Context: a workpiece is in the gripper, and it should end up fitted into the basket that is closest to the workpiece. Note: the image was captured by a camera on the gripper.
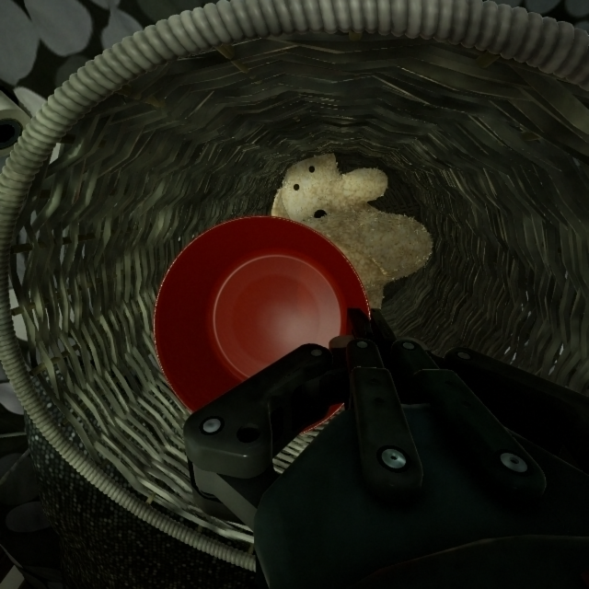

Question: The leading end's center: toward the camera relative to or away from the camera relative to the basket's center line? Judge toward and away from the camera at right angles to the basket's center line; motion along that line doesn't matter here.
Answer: Away

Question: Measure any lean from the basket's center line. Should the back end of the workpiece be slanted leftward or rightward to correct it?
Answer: It should be slanted rightward.

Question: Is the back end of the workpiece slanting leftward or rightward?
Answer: It slants leftward.

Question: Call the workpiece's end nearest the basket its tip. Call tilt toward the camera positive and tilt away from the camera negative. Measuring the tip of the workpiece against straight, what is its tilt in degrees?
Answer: -23.5°

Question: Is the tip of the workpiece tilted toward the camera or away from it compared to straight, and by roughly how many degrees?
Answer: Away from the camera, 23.5°
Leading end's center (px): (275, 320)
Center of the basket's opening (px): (327, 306)
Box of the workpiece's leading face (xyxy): [210, 251, 345, 389]
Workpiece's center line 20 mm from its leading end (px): (268, 323)
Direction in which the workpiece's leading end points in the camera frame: [0.16, -0.01, 0.99]
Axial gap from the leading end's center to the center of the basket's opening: 21.1 mm
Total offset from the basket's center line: 35.1 mm
